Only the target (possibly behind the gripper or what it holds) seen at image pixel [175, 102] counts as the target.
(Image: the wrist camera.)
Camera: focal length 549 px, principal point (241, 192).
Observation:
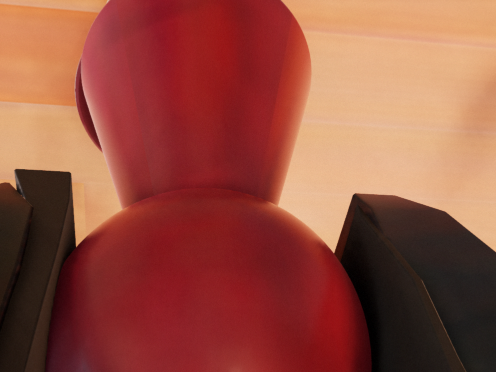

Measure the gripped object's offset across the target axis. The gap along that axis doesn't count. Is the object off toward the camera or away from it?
toward
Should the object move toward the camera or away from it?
away
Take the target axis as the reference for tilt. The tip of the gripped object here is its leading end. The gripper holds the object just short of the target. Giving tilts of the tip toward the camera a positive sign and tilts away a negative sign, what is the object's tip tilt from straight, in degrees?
+6°
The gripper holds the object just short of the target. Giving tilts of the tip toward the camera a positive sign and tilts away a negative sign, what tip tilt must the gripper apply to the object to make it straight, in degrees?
-6°
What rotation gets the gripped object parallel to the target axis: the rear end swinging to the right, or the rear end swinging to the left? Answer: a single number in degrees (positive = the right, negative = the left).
1
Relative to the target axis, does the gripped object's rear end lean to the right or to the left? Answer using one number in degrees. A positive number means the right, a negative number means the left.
-1
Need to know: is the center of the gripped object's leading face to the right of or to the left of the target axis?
right
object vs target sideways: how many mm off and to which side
4.3 mm, right
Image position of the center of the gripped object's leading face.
(198, 79)
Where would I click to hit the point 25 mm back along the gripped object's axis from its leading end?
(200, 167)
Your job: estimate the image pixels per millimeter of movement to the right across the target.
4.9
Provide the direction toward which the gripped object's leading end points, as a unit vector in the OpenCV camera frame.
[-0.07, -0.64, 0.77]
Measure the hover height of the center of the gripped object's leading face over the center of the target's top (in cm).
1.56
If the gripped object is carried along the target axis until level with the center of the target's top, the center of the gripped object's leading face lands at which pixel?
(196, 49)
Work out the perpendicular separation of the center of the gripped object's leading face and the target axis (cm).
1.21
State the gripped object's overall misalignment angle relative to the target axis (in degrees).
6
